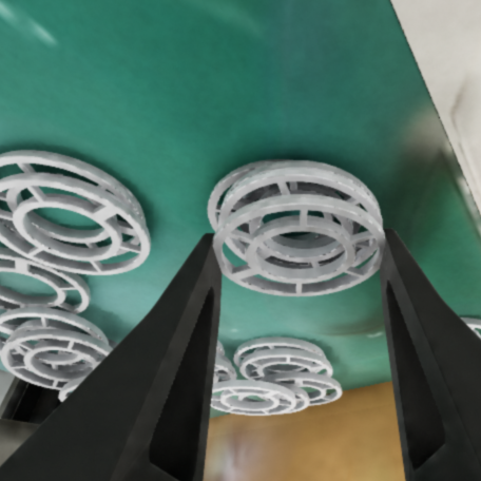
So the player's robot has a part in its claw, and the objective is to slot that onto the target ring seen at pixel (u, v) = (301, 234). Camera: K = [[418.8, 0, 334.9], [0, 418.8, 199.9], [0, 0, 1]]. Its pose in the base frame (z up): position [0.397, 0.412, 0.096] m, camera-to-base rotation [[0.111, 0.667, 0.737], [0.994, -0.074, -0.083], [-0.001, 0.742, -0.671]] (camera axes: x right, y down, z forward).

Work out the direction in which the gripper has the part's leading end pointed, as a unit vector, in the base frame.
[-0.07, -0.05, -1.00]

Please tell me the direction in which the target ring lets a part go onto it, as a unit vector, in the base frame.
[0.00, 0.00, -1.00]

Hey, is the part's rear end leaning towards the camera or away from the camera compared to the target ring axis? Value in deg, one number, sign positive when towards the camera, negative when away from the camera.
-3

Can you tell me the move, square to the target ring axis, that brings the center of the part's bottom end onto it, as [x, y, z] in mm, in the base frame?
[2.2, -0.7, 0.0]

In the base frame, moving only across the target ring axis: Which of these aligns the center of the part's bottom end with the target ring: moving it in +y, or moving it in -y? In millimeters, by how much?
-y, 0.7 mm

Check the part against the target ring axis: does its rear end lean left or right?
right

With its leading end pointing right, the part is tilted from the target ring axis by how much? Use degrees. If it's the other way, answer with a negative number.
-4

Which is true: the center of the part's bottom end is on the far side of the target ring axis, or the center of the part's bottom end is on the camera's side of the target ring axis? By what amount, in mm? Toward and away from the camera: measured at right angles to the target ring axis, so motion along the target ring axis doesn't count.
camera's side, 2.3 mm

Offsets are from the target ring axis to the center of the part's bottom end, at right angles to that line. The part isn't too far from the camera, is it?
No, it isn't.
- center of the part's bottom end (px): (301, 245)
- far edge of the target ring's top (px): (298, 278)
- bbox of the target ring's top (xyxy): [218, 176, 383, 277]
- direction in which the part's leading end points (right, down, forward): [-0.05, -0.78, 0.62]
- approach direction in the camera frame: [0.00, -0.74, 0.67]
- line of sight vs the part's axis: 57°
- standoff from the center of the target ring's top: 6.0 mm
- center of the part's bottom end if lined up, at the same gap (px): (300, 249)
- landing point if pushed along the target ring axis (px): (302, 230)
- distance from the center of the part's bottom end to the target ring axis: 2.3 mm
